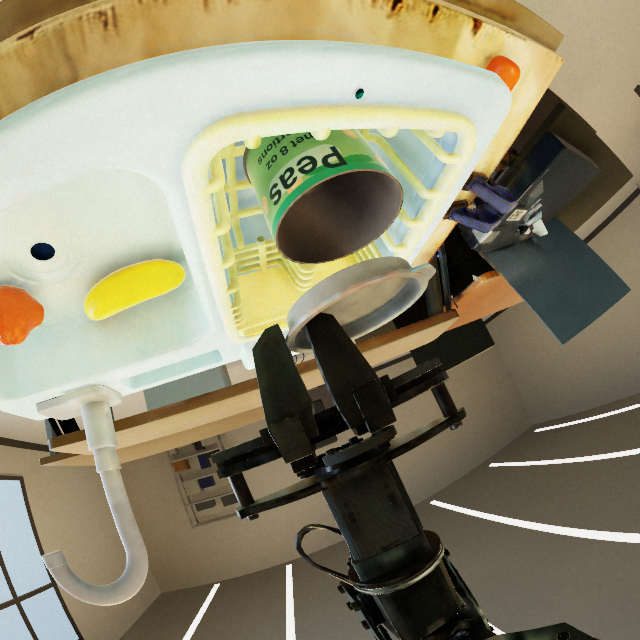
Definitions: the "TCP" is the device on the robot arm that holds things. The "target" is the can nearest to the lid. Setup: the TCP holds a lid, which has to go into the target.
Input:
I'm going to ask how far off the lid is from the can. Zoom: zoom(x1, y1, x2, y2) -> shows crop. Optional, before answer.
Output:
zoom(190, 120, 470, 400)
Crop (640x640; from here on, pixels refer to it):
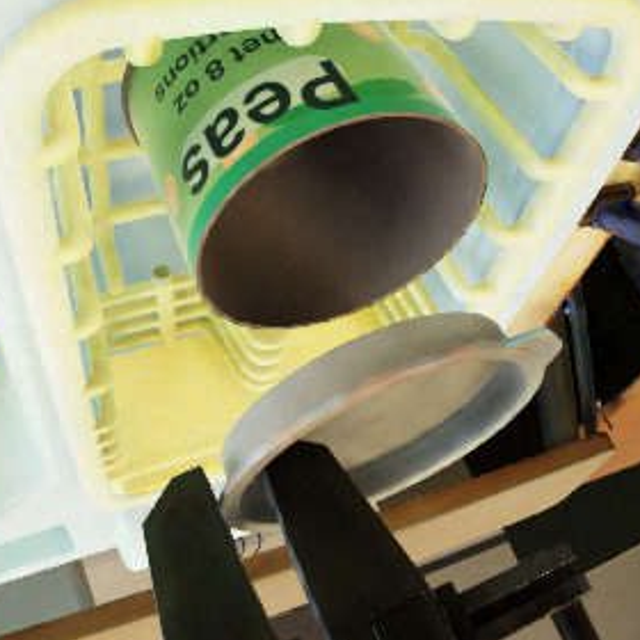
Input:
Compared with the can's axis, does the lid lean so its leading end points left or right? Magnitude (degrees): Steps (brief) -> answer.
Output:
Leading end at (365, 405)
10 mm back along its center line: (388, 451)
If it were straight, that would be at (387, 451)
The difference has a component of 0.9 px right
At about 5.39 px/mm, that's 0.9 / 5.39 = 0.2 mm
Its back end leans asin(0.2 / 10) = 1° that way, so its leading end points left
Answer: 1° left
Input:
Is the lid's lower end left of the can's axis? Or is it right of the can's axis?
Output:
left
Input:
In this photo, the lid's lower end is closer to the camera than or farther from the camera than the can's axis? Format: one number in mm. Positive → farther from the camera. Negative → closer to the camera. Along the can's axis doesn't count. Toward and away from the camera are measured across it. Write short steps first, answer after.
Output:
Leading end at (365, 405), can at (347, 233)
Gap along the axis ≈ 32.2 mm
Pushed straight in, it lands at (302, 275)
Its miss has a component of 16.7 px farther from the camera
Scale that way ≈ 2.67 px/mm
Offset = 16.7 / 2.67 = 6.3 mm
Answer: 6.3
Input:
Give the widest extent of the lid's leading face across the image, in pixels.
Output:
311
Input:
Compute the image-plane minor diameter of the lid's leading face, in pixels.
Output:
111
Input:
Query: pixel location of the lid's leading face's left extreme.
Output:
(231, 475)
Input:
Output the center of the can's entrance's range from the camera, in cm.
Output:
14.7 cm
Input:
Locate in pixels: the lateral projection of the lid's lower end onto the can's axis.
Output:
(418, 365)
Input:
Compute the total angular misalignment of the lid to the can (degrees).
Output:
1
